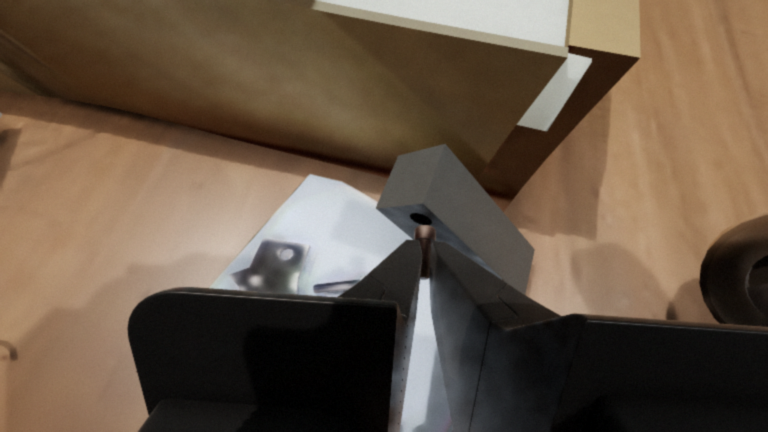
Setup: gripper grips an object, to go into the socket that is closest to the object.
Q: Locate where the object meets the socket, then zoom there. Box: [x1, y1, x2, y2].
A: [380, 200, 490, 310]
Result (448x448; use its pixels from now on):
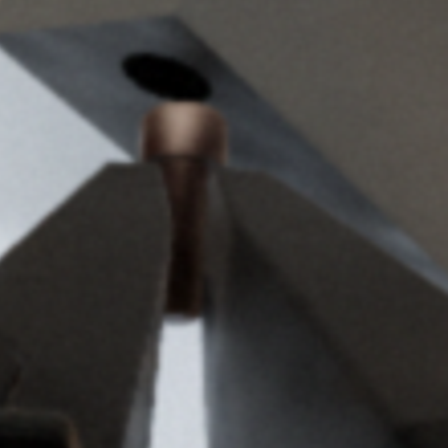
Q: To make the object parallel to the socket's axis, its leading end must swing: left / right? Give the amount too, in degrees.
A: right, 16°
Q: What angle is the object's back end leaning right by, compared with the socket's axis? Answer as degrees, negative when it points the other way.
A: +16
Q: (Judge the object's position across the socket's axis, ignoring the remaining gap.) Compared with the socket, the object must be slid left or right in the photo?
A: Left
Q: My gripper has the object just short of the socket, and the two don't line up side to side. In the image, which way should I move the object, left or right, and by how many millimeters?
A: Left, 2.4 mm
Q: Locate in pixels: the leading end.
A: [184, 115]
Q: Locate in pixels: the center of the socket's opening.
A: [166, 78]
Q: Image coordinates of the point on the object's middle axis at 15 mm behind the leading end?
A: [175, 301]
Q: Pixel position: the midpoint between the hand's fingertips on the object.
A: [168, 233]
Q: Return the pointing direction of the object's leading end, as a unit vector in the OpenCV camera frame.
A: [0.09, -0.91, 0.40]
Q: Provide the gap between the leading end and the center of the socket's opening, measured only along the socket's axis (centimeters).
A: 0.27 cm
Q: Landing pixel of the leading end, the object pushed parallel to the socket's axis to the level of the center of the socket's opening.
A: [195, 86]
